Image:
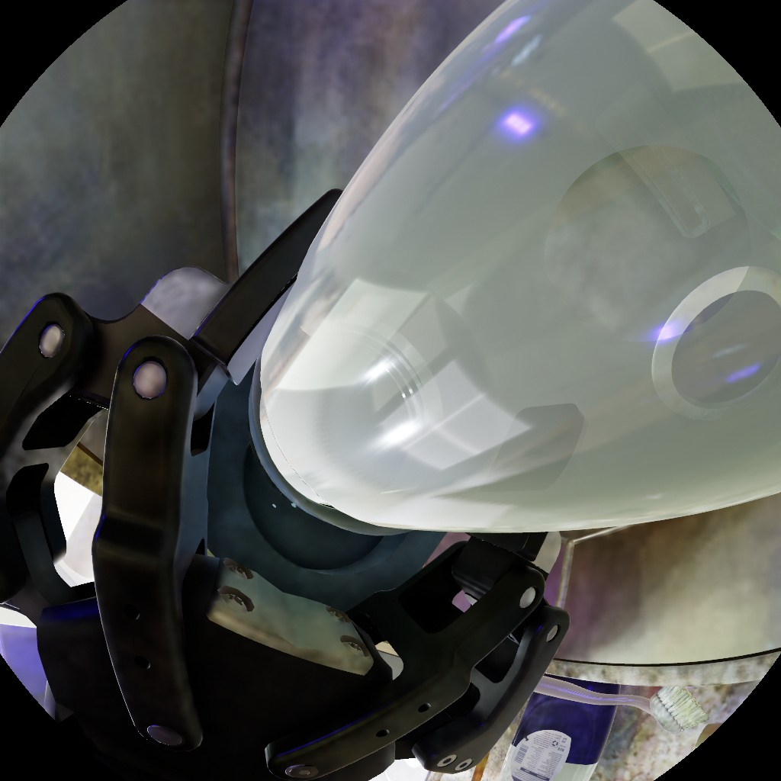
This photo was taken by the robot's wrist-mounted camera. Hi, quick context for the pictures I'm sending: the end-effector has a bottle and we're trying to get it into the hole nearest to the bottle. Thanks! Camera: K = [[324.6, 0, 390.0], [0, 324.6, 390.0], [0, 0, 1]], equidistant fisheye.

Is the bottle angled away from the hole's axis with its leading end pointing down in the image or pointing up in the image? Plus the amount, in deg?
Up, 5 degrees
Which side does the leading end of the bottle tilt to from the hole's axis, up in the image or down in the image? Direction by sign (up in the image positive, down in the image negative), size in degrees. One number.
+5
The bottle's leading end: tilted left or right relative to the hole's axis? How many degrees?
Left, 3 degrees
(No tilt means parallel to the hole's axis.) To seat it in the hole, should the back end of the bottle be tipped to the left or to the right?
left
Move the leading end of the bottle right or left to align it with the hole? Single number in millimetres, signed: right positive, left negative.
+3.5
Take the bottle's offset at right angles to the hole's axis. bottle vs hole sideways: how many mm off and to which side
3.5 mm, left
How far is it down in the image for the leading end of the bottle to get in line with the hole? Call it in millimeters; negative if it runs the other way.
+17.6
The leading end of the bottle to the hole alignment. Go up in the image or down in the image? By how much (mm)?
Down, 17.6 mm
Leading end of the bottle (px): x=337, y=426
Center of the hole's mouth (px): x=339, y=479
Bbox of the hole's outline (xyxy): [242, 391, 418, 575]
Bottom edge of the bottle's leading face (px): x=328, y=517
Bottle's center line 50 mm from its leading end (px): x=427, y=378
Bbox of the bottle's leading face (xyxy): [247, 344, 410, 517]
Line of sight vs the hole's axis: 23 degrees
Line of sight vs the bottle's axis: 27 degrees
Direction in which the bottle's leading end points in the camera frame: [-0.53, 0.30, 0.79]
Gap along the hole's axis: 4.2 mm
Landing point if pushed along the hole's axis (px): x=332, y=430
